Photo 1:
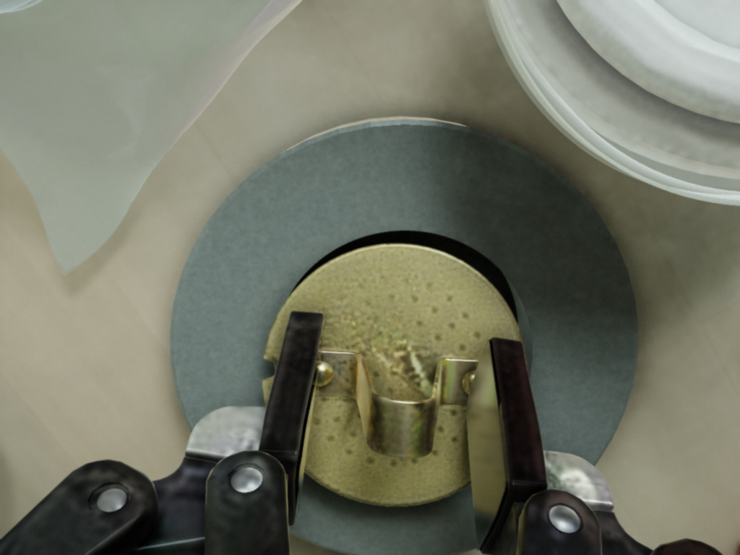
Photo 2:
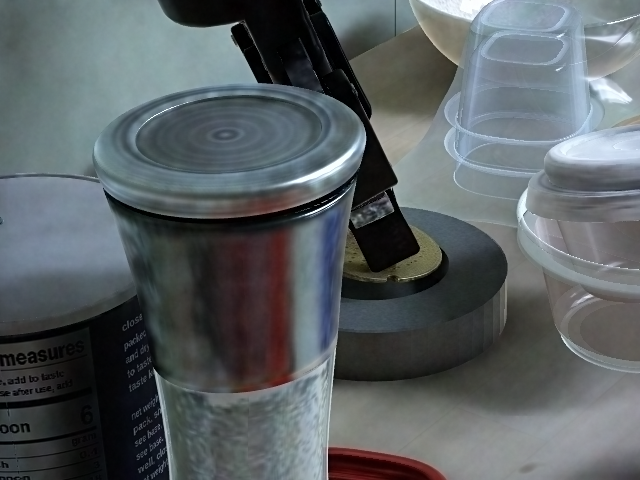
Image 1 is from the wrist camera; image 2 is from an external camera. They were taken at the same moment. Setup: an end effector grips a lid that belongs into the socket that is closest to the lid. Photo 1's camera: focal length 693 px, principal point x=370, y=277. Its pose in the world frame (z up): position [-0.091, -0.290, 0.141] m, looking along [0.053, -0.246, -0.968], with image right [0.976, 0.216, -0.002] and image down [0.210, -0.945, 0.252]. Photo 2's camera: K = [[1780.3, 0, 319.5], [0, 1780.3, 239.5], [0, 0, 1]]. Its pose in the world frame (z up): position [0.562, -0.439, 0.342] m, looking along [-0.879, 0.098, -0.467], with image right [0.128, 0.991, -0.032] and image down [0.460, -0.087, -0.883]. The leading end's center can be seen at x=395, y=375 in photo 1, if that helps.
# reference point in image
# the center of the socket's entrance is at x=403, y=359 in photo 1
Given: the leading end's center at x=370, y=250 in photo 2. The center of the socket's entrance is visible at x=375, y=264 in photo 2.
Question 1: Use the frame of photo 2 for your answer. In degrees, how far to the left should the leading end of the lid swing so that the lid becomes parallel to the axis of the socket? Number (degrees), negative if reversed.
-9.7

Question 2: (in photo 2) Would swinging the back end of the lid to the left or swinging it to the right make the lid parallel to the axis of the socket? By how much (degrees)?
9.7 degrees left

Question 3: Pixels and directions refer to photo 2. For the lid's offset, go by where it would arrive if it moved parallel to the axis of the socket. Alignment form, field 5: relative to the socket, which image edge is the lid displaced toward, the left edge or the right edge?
Left edge

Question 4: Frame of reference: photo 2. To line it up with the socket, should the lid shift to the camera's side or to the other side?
the camera's side

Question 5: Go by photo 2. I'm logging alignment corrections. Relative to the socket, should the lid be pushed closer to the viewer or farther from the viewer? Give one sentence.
It should be pushed closer to the viewer.

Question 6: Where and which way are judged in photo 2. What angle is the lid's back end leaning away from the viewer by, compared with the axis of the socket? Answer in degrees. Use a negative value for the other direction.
1.4

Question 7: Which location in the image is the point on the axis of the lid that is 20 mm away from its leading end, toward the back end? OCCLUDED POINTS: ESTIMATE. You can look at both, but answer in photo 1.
x=403, y=398

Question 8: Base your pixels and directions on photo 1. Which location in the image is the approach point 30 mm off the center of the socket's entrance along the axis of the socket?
x=411, y=418

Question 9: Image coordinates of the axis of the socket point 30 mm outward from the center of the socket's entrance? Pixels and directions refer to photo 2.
x=374, y=198

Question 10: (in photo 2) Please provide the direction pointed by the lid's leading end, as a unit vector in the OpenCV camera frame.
[-0.14, 0.89, 0.44]

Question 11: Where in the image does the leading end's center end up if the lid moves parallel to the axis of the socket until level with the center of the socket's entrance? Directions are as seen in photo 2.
x=370, y=262

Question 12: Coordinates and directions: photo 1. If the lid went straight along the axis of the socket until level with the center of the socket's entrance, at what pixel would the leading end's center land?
x=394, y=365

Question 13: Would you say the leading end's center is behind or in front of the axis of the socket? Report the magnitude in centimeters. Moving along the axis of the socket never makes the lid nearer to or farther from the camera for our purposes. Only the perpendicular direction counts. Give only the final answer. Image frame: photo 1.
0.13 cm behind
